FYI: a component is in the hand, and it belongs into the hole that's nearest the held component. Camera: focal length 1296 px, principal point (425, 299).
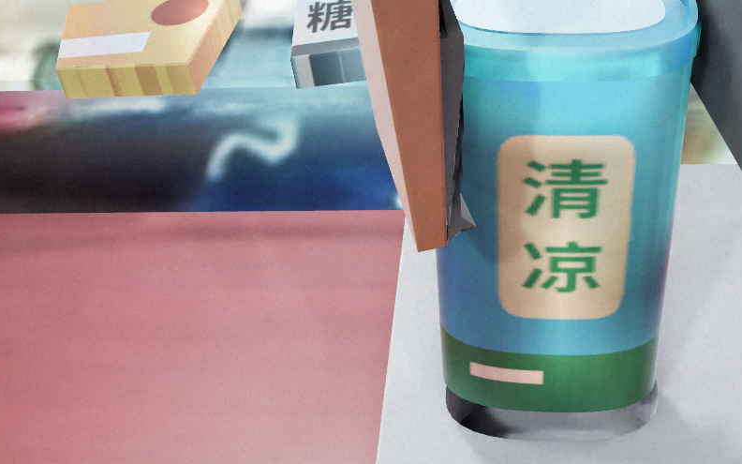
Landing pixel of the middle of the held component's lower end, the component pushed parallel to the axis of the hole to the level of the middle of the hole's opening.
(548, 392)

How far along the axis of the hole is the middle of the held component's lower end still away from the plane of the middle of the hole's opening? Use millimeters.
7.8 mm

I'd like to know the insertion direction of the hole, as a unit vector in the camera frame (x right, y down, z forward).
[0.09, 0.63, 0.77]

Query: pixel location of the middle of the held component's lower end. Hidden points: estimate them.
(548, 368)

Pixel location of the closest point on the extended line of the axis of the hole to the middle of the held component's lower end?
(550, 367)

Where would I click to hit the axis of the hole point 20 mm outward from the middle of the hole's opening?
(549, 326)

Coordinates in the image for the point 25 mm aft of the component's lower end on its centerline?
(550, 270)

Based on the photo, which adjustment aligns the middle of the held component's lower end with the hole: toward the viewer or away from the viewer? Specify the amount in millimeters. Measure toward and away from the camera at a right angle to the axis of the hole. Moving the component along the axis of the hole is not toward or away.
0.1 mm away

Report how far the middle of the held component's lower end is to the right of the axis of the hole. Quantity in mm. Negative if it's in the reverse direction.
-0.4

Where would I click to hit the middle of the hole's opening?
(550, 392)

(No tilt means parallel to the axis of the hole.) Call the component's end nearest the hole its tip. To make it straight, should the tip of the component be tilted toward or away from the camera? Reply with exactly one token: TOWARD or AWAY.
AWAY

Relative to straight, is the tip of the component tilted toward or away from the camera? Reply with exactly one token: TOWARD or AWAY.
TOWARD

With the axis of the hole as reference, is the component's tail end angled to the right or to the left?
right

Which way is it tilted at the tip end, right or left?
left

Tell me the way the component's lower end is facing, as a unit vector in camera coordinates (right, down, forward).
[0.05, 0.70, 0.71]

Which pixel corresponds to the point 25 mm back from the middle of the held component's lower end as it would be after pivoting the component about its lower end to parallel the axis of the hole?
(545, 281)
